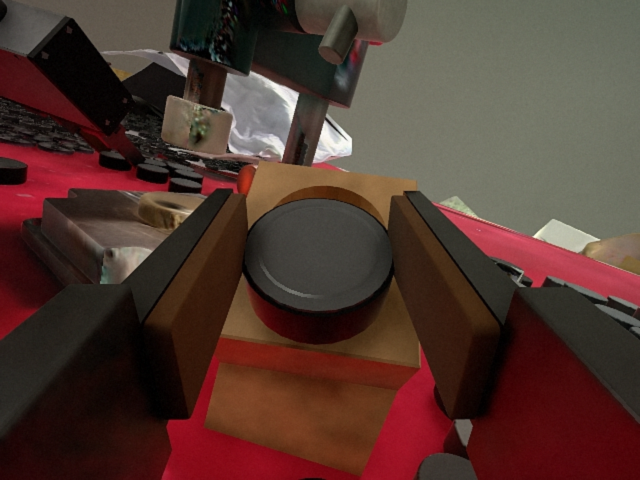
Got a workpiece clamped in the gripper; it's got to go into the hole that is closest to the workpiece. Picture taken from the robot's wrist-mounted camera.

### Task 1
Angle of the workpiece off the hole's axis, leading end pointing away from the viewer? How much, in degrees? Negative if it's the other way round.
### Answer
-8
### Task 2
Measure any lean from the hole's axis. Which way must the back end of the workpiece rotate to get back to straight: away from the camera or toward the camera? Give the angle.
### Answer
Toward the camera, 8°
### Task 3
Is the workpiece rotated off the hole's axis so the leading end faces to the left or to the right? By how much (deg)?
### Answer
1° right
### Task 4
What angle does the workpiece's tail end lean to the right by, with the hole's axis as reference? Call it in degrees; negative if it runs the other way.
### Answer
-1
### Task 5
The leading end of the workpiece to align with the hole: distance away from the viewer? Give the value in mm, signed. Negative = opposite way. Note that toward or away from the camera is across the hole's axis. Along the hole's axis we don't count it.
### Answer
+24
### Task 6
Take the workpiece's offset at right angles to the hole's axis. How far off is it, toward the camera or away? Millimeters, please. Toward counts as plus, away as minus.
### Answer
+24 mm
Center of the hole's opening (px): (325, 230)
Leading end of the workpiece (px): (317, 283)
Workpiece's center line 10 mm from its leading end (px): (318, 258)
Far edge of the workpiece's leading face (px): (321, 234)
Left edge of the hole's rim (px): (264, 226)
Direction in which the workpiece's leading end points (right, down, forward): [-0.02, 0.68, 0.74]
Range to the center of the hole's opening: 11.1 cm
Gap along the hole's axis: 10 mm
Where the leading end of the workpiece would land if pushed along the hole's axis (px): (316, 300)
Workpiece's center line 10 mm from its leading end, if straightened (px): (318, 263)
